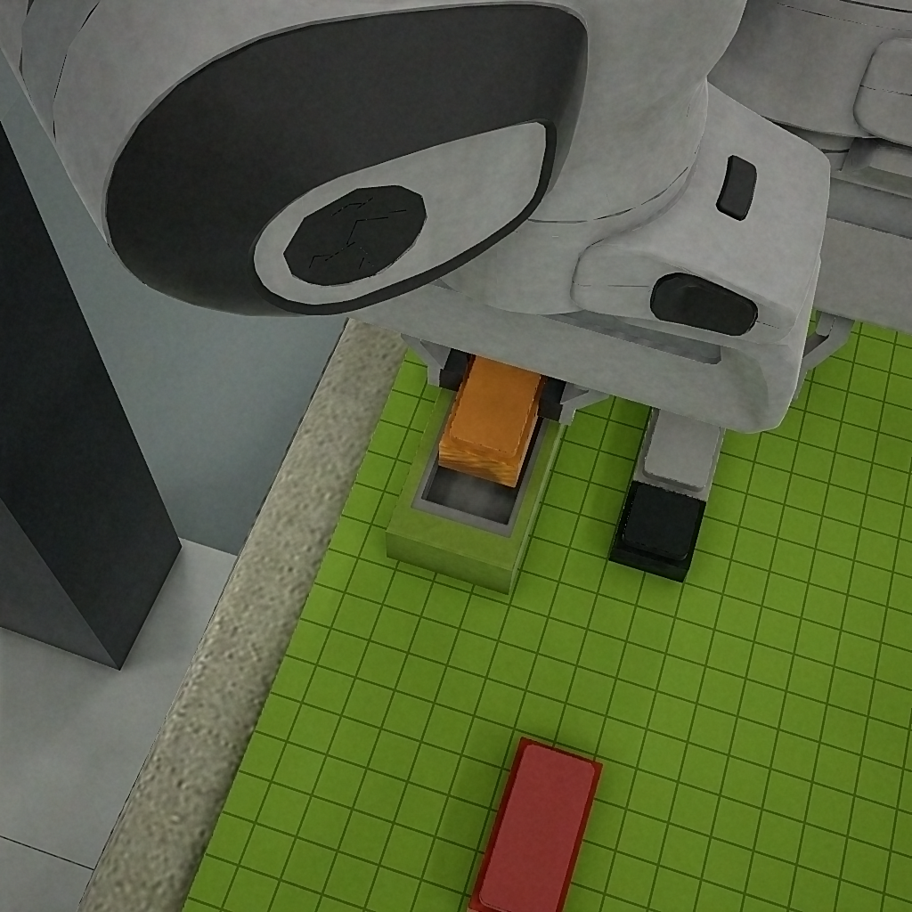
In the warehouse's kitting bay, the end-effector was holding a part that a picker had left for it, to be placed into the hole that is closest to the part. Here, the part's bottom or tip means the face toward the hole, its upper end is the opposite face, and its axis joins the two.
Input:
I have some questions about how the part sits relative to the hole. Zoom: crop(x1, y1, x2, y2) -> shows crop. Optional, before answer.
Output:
crop(260, 210, 660, 610)
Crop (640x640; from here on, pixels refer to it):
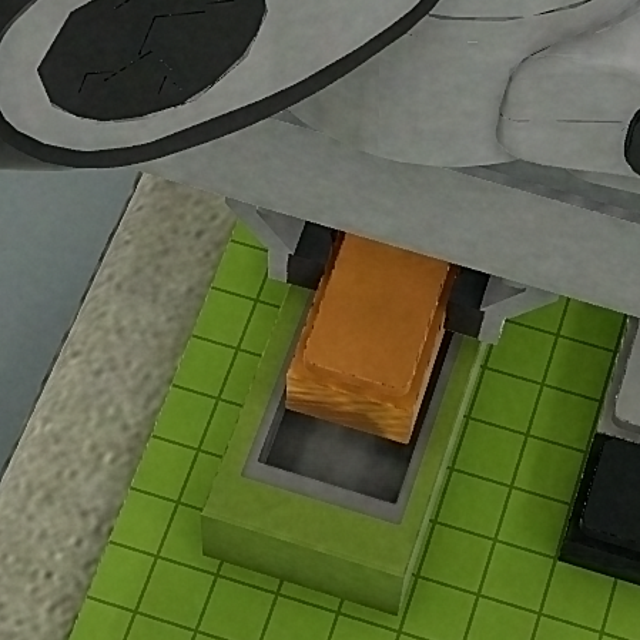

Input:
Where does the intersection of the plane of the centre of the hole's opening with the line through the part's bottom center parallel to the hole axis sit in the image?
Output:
(381, 332)

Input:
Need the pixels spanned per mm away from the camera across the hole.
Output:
3.5

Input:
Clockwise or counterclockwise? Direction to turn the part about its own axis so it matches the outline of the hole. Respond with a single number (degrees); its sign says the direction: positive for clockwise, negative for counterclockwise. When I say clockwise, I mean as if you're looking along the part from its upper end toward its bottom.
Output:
0.7

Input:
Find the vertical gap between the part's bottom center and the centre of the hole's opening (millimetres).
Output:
7.6 mm

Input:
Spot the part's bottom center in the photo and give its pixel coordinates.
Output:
(383, 318)

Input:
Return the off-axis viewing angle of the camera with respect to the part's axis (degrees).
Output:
27.7°

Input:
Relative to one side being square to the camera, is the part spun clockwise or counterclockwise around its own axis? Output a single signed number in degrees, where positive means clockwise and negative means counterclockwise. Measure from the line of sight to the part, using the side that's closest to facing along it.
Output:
10.7

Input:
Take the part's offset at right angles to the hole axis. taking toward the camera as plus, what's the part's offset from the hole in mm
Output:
-10.7 mm

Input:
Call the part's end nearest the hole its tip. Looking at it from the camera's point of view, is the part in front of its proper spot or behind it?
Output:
behind

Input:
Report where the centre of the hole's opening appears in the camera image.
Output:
(367, 368)

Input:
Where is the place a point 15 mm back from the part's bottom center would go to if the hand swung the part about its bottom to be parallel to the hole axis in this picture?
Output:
(386, 288)

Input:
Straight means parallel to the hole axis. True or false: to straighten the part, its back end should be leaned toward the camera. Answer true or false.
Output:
false

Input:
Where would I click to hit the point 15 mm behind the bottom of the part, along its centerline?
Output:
(386, 290)

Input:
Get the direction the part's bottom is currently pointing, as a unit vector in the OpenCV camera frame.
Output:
[-0.02, 0.43, 0.90]

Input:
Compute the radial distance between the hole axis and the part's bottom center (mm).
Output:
11.1 mm
